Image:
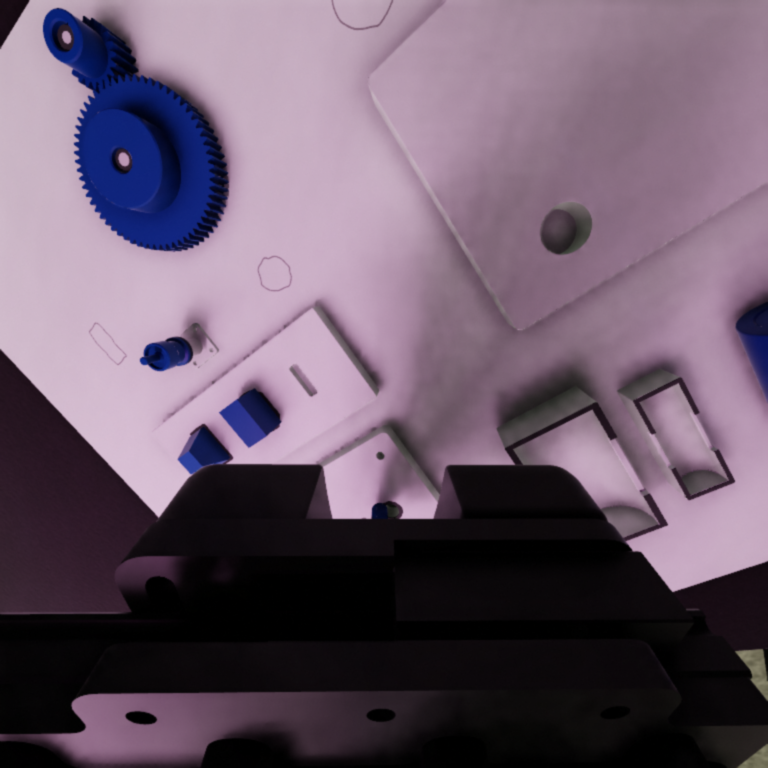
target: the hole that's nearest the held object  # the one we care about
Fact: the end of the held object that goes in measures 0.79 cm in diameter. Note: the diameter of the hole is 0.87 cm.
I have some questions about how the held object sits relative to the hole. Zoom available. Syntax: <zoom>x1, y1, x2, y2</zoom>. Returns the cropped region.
<zoom>320, 450, 420, 550</zoom>
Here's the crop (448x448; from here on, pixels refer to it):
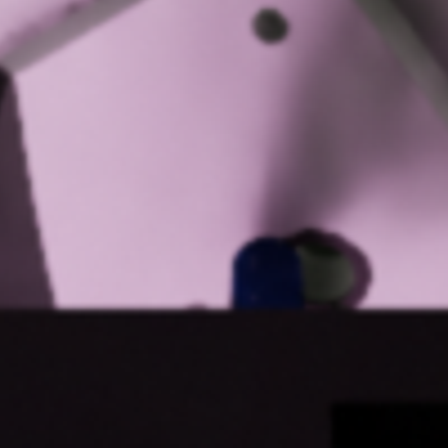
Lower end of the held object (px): (266, 267)
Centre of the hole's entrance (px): (317, 275)
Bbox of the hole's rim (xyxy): [280, 243, 355, 306]
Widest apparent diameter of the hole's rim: 76 px
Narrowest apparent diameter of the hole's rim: 62 px
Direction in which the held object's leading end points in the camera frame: [-0.02, -0.12, 0.99]
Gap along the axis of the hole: 4 mm
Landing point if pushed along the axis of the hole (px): (271, 245)
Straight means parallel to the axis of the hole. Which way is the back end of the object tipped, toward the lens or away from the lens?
Toward the lens
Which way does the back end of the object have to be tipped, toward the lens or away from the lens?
Away from the lens
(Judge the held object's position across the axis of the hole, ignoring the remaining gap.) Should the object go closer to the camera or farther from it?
Farther
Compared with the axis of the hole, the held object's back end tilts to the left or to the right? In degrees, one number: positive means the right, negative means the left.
7
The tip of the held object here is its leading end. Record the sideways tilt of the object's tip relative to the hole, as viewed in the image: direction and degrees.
Left, 7°
